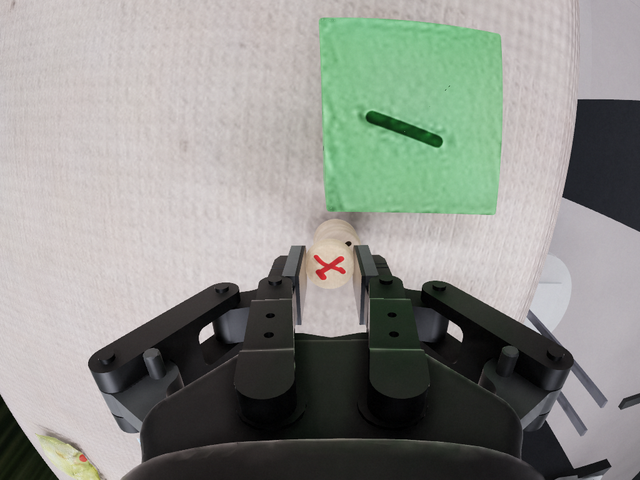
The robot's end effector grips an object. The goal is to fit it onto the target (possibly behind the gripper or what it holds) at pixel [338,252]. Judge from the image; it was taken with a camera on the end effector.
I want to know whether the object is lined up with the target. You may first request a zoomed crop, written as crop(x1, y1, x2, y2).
crop(280, 210, 380, 310)
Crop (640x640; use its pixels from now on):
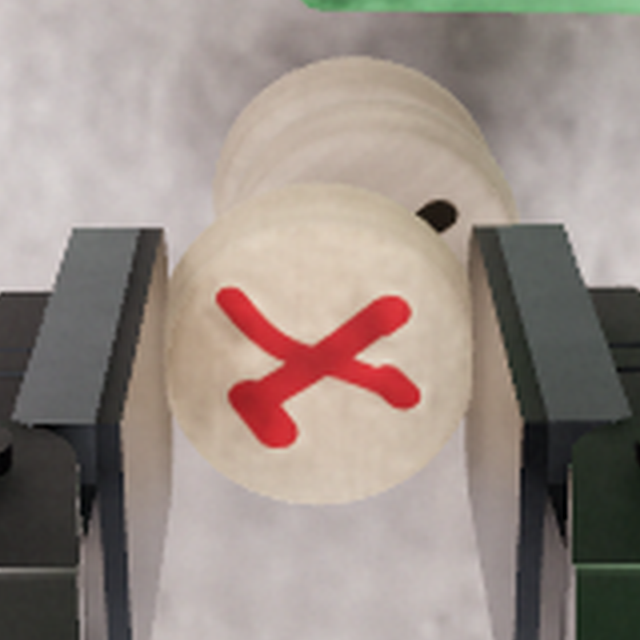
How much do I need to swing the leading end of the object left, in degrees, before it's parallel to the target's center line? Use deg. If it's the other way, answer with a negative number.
0
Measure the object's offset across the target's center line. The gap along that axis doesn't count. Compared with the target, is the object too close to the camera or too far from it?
Too far
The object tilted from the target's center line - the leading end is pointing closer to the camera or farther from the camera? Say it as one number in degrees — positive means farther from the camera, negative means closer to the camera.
1
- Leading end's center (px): (318, 318)
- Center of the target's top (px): (374, 269)
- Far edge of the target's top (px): (379, 401)
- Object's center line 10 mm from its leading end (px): (318, 370)
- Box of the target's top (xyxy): [230, 131, 518, 401]
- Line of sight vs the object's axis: 23°
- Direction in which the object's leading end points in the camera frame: [0.02, -0.33, 0.94]
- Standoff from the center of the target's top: 6 mm
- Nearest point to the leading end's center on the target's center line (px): (376, 297)
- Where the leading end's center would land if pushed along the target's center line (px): (318, 289)
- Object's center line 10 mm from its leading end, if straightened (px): (319, 372)
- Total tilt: 1°
